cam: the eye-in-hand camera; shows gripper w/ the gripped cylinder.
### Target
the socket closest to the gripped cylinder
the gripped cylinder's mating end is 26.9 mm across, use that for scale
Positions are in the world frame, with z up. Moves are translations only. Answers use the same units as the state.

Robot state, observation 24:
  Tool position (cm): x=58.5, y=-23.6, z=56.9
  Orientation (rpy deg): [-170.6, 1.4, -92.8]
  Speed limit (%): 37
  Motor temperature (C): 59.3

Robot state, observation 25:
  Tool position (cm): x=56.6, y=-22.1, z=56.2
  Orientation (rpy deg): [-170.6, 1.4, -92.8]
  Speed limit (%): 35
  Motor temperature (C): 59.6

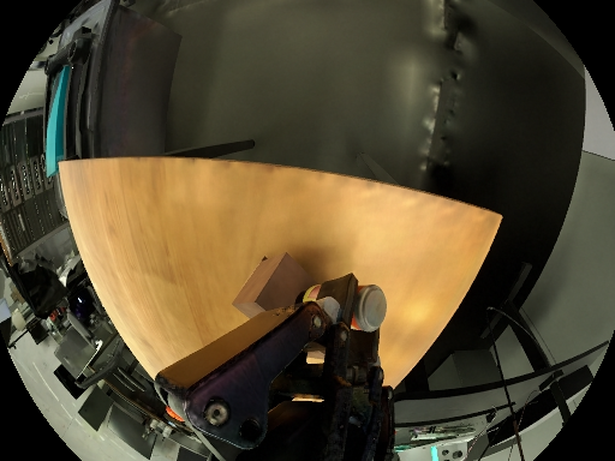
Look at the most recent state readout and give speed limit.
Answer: 35%
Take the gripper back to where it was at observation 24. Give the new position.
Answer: x=58.5, y=-23.6, z=56.9
